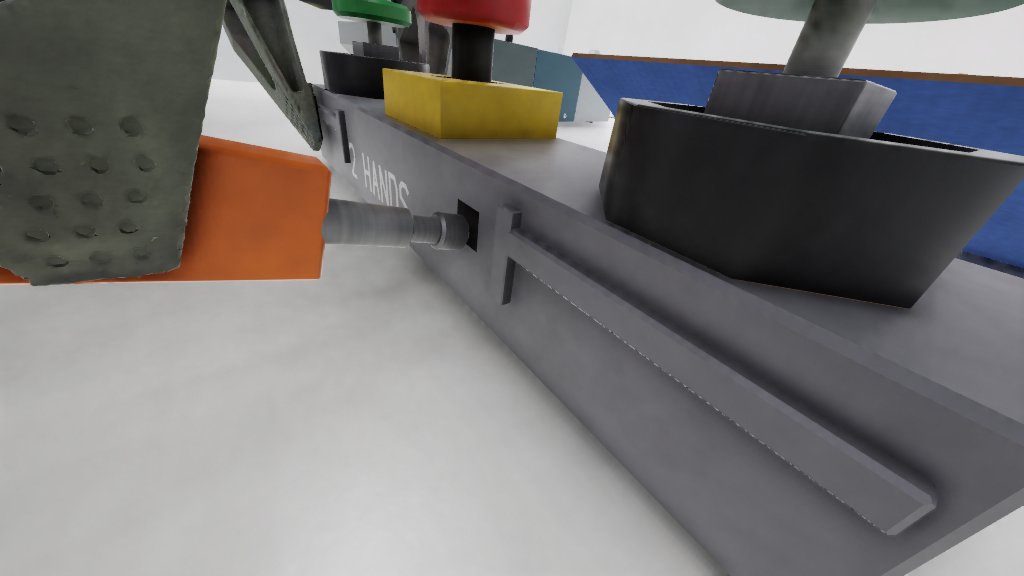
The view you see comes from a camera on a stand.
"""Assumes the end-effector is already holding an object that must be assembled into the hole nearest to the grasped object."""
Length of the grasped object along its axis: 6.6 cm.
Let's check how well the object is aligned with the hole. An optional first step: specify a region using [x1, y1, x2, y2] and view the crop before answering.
[320, 140, 550, 370]
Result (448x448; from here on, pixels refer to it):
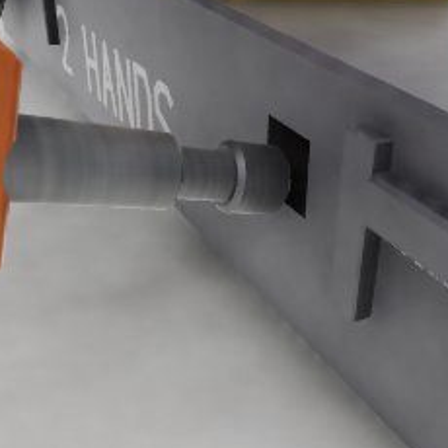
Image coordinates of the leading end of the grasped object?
(274, 180)
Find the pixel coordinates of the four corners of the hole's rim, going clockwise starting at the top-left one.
(268, 113), (310, 141), (305, 219), (266, 187)
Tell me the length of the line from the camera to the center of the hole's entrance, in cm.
8.1 cm
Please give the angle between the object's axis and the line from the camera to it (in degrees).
57
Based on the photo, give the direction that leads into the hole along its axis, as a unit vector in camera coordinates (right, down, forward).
[0.81, -0.24, 0.54]
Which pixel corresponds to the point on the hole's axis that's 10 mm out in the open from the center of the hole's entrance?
(206, 179)
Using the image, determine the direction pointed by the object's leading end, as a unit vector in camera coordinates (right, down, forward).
[0.75, -0.03, 0.66]
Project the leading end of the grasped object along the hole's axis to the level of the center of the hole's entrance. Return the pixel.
(284, 178)
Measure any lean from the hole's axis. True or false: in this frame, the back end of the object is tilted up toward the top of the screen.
True
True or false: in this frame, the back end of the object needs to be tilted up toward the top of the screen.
False
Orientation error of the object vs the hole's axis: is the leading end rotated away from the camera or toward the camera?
Away
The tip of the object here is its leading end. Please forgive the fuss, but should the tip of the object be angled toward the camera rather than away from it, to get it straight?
Yes
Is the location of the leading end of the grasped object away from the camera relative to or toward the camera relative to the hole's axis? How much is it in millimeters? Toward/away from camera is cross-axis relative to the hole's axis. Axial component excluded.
1.1 mm away
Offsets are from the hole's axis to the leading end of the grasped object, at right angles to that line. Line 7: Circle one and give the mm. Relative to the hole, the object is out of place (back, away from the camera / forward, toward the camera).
Back, away from the camera, 1.1 mm
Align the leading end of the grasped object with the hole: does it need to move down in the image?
No
